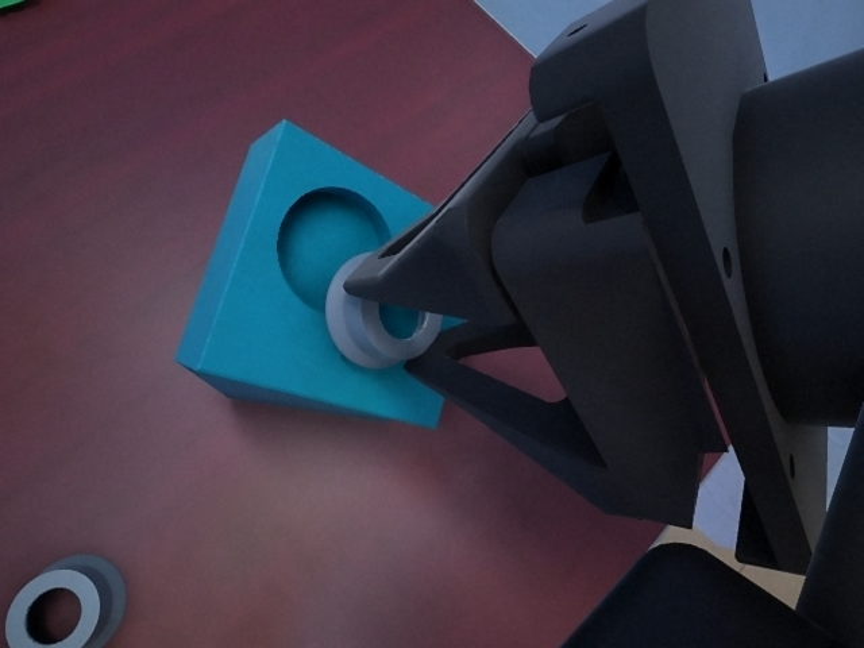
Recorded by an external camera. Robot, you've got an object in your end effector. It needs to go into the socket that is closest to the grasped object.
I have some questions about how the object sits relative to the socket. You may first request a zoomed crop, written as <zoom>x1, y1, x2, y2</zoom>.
<zoom>170, 100, 560, 490</zoom>
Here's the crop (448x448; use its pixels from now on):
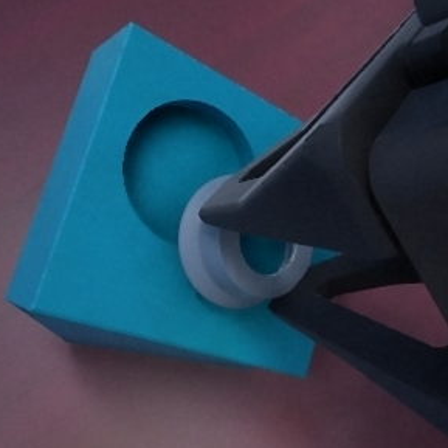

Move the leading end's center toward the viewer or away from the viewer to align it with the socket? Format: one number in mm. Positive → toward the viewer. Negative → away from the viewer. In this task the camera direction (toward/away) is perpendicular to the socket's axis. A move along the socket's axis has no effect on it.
+10.3

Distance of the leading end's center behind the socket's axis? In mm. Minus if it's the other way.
+10.3

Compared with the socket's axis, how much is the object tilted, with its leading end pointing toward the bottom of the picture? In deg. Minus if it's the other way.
+2

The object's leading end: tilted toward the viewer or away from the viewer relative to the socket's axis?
toward

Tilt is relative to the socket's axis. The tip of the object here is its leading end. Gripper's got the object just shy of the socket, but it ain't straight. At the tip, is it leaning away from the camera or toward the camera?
Toward

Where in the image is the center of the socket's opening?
[195, 174]

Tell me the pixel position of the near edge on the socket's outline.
[123, 176]

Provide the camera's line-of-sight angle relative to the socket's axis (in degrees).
27

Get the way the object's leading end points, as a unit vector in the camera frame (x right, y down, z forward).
[-0.63, 0.00, 0.78]

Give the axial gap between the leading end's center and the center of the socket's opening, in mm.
3.2

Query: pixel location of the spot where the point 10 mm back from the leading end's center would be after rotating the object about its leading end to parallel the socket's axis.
[257, 242]

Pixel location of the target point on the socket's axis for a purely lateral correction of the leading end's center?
[200, 173]

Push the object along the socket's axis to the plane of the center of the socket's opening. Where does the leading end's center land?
[232, 241]
